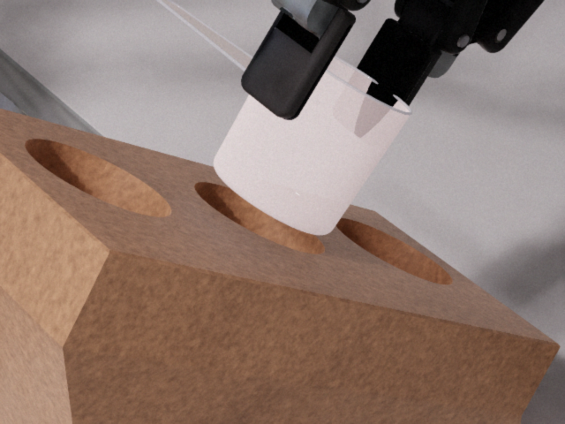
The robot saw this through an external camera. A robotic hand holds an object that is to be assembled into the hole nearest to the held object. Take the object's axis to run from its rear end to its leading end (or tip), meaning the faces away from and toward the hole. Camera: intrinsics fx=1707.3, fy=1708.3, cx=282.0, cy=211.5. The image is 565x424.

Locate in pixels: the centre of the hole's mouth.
[260, 217]

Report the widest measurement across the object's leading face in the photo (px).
134 px

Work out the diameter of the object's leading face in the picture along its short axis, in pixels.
27 px

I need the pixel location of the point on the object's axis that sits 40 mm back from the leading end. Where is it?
[334, 94]

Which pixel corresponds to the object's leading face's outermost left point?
[211, 166]

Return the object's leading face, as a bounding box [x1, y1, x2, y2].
[211, 164, 326, 238]

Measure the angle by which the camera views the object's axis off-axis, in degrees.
78 deg

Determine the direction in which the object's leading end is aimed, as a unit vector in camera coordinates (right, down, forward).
[-0.51, 0.83, 0.20]

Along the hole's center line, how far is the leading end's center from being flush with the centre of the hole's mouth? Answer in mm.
6.1 mm

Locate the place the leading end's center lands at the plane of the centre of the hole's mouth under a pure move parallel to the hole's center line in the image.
[260, 217]

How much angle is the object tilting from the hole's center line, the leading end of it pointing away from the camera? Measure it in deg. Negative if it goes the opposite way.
0

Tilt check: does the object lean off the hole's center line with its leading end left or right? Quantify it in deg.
left, 4 deg

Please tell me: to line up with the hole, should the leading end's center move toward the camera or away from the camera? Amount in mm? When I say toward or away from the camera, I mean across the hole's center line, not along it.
toward, 0.3 mm
